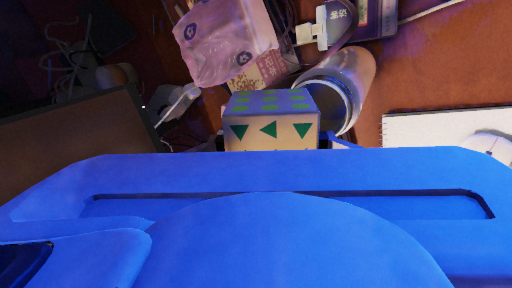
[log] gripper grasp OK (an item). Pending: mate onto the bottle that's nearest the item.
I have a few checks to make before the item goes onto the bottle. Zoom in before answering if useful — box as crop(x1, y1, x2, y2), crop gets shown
crop(230, 30, 410, 210)
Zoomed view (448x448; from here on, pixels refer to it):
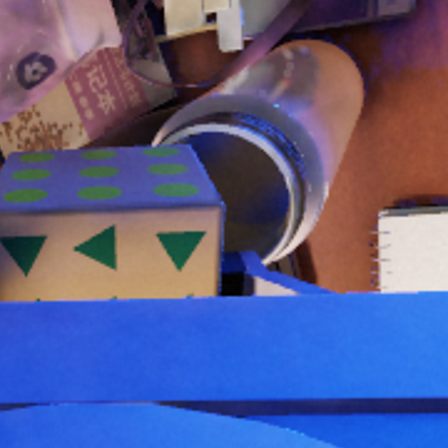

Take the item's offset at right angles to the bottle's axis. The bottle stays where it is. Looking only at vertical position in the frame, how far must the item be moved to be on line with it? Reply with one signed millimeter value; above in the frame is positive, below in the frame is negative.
+7 mm

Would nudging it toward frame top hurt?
No

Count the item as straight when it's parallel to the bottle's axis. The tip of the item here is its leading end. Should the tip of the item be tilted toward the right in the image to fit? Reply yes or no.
yes

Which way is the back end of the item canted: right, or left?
It's canted right.
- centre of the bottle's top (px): (212, 206)
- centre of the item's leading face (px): (101, 232)
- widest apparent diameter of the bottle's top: 163 px
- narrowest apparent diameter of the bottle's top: 151 px
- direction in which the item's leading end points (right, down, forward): [0.05, -0.44, 0.90]
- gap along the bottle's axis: 22 mm
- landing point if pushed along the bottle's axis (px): (126, 210)
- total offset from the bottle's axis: 31 mm
